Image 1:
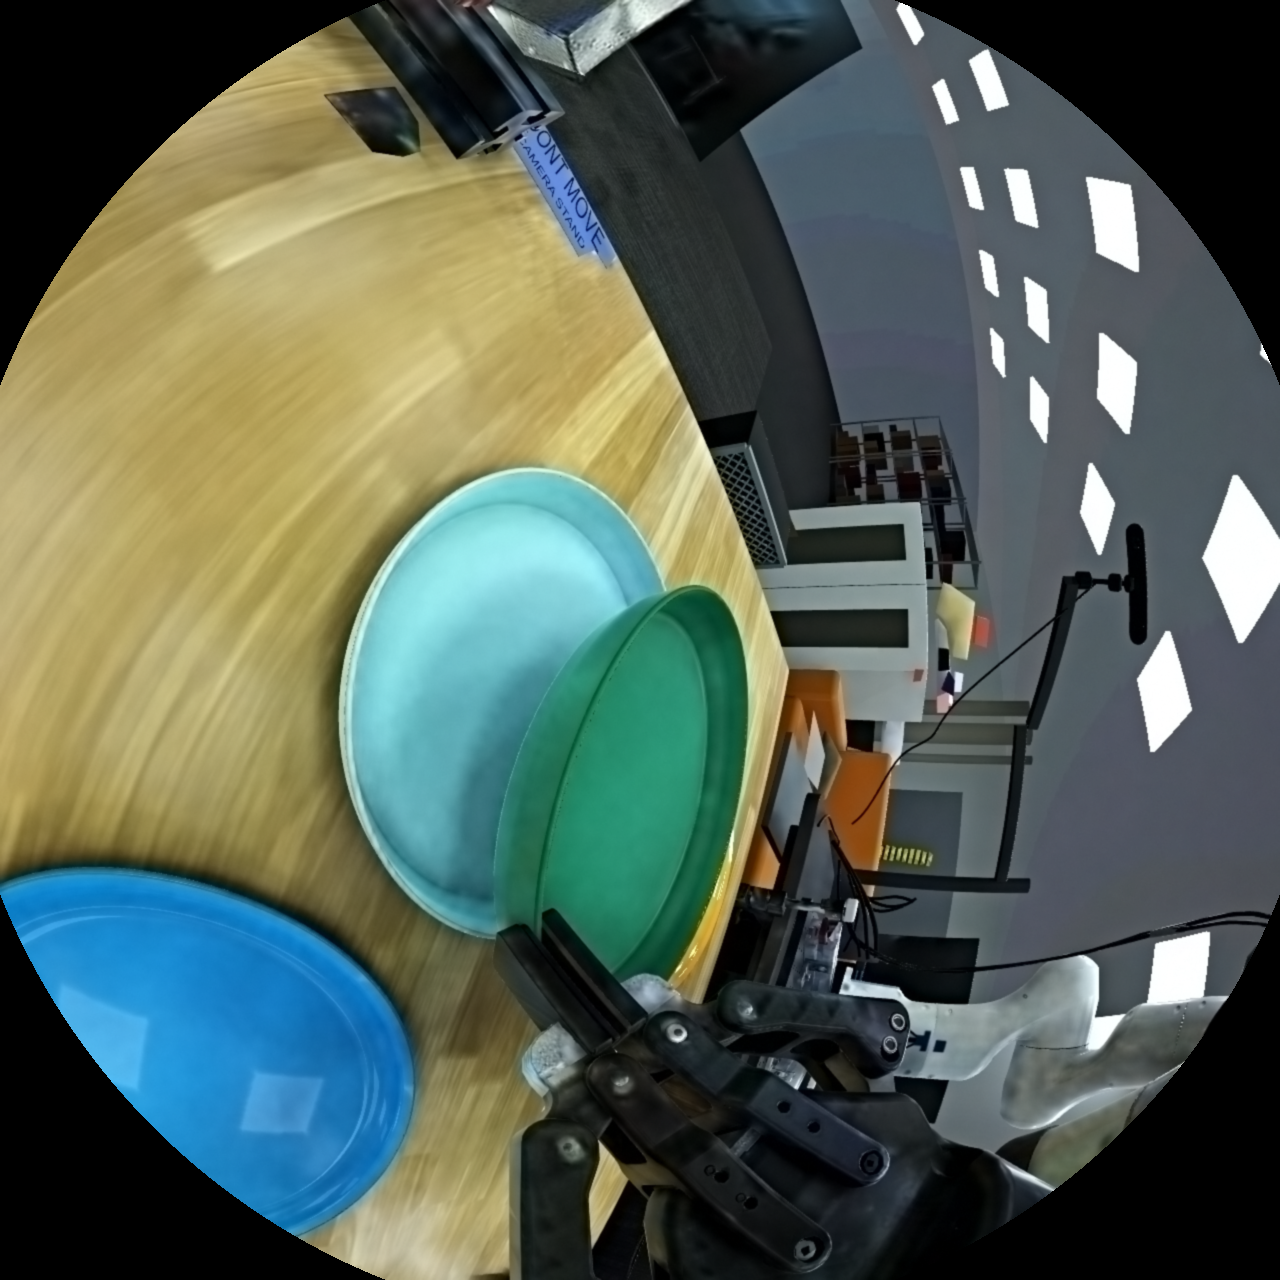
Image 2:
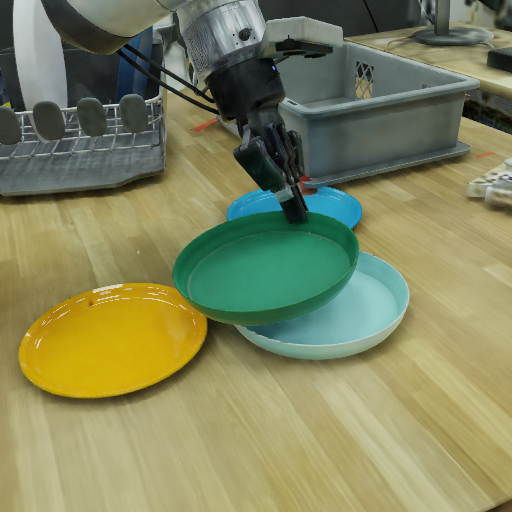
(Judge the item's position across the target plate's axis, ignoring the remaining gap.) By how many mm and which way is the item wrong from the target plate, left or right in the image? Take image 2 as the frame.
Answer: 46.2 mm left
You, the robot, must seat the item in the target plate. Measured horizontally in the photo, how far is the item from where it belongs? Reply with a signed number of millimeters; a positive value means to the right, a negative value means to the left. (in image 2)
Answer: -46.2 mm
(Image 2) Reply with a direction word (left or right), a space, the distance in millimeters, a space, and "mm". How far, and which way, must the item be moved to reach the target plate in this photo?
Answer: right 46.2 mm
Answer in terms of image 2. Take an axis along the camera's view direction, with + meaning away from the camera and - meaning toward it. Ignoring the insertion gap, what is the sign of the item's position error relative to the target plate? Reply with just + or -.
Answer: +
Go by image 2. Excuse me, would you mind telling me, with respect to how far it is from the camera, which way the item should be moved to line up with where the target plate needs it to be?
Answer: Nearer the camera
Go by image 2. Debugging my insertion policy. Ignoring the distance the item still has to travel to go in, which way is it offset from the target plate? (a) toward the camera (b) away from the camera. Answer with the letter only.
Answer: b
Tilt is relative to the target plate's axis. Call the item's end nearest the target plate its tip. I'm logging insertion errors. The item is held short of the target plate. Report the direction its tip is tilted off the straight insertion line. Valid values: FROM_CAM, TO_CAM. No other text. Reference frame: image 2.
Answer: FROM_CAM
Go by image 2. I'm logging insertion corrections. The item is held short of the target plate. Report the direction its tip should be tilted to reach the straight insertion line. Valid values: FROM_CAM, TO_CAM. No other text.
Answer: TO_CAM
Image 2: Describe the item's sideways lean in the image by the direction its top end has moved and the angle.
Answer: Left, 6°
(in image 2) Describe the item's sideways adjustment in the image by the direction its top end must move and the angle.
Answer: Right, 6°
